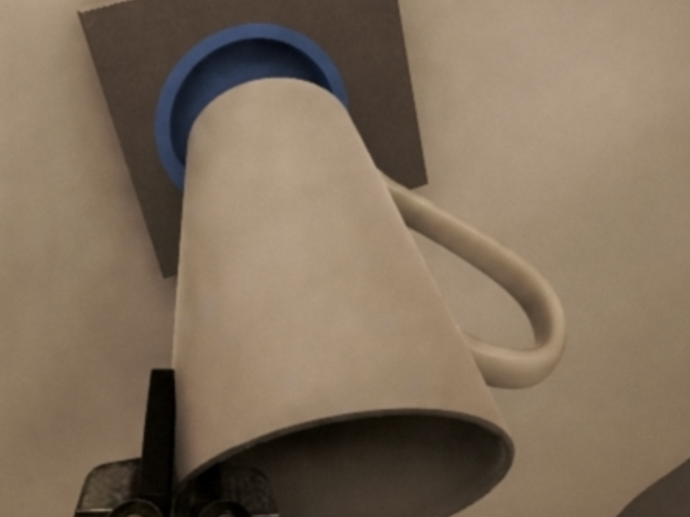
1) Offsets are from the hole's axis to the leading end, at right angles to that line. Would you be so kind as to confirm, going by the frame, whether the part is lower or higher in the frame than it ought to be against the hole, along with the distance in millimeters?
Lower, 5.6 mm

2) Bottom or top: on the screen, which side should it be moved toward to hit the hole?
top

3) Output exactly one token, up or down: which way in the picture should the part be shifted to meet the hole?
up

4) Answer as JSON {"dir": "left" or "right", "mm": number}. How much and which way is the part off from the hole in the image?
{"dir": "right", "mm": 2.6}

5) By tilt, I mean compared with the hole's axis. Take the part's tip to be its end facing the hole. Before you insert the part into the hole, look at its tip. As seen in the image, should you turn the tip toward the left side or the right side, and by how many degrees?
The left side, 7 degrees

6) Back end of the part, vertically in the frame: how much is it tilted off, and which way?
24°, down

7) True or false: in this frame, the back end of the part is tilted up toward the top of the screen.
False

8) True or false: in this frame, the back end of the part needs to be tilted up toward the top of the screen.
True
